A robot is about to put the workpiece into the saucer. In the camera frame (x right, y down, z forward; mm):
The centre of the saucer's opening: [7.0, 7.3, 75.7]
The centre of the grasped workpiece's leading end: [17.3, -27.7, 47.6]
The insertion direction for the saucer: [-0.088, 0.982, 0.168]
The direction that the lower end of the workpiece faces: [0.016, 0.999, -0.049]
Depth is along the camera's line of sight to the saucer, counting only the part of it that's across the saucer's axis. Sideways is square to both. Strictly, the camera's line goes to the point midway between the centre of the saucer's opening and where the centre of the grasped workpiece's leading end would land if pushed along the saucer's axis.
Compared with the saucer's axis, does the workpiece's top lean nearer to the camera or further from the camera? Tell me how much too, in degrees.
Further, 11°

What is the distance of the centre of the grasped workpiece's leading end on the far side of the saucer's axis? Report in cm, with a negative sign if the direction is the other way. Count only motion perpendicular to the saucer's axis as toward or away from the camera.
-2.0

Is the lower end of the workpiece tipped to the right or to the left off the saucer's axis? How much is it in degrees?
Right, 8°

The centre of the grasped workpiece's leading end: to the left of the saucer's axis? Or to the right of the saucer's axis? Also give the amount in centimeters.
Right, 1.1 cm
